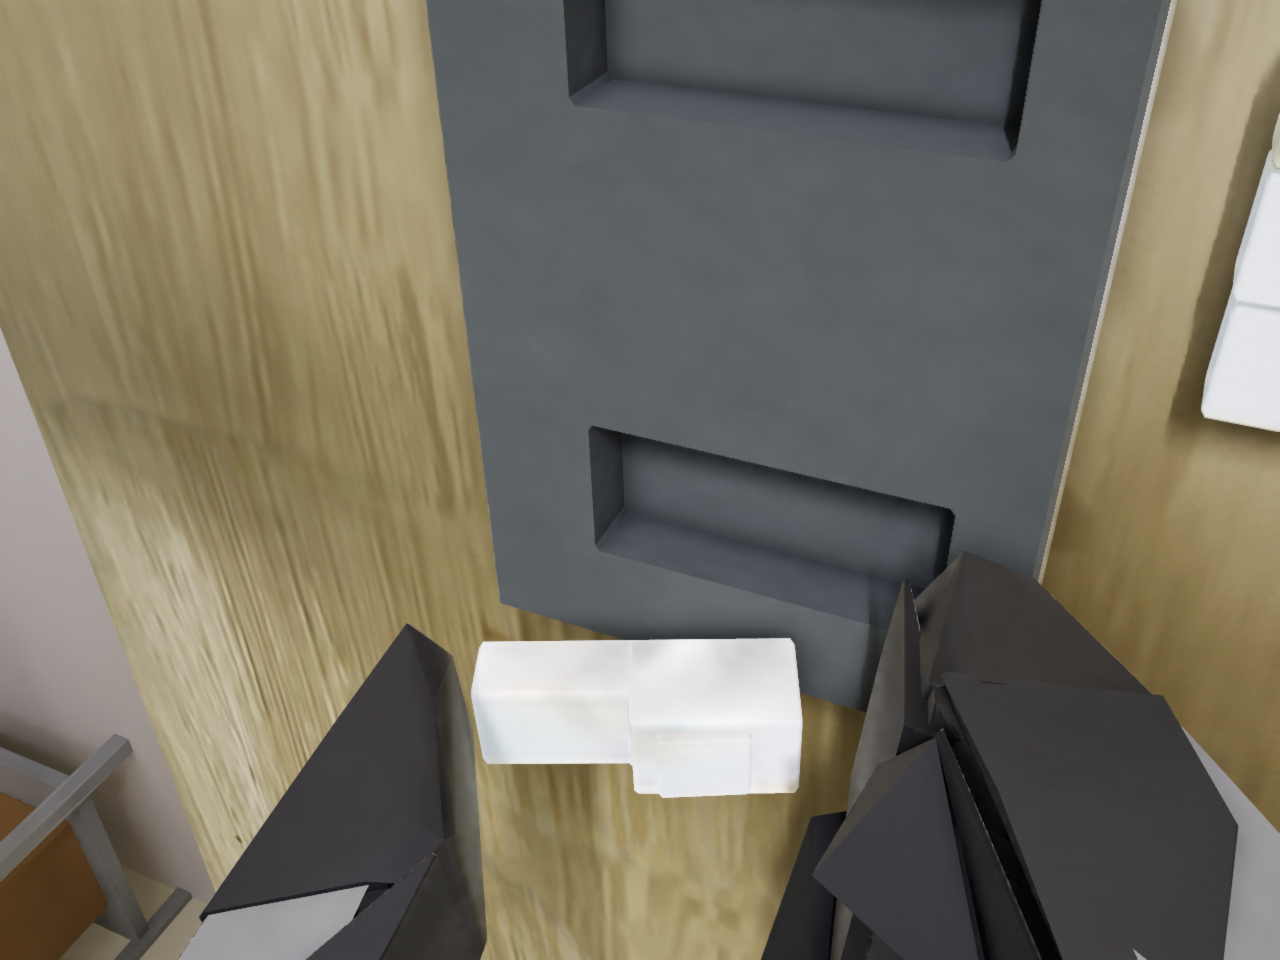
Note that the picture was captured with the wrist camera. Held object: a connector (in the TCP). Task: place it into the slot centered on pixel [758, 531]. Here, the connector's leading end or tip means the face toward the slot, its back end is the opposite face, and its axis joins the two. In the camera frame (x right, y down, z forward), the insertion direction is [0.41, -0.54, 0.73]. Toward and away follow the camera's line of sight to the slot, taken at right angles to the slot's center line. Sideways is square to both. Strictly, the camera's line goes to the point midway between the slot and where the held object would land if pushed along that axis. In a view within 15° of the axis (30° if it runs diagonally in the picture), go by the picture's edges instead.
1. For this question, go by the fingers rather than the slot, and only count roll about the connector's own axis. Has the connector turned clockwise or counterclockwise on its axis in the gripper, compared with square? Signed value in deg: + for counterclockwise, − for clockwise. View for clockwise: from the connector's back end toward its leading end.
1

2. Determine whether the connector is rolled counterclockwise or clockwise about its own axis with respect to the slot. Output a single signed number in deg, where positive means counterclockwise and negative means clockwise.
1

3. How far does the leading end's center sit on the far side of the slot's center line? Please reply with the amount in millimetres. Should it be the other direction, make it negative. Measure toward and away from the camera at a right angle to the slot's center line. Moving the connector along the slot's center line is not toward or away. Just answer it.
13.8

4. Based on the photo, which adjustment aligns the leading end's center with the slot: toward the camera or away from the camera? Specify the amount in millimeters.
13.8 mm toward

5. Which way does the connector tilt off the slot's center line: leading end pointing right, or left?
left

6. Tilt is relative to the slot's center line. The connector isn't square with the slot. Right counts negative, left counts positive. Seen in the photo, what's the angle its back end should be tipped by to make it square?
22°

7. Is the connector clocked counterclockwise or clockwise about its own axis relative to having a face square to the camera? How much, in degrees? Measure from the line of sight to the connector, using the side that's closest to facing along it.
4° counterclockwise
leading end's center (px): (638, 674)
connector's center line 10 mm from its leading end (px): (634, 770)
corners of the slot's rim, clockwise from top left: (588, 424), (956, 510), (933, 642), (595, 549)
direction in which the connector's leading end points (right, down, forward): [0.03, -0.62, 0.79]
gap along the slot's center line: 7.8 mm
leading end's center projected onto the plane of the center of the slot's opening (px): (674, 616)
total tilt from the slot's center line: 23°
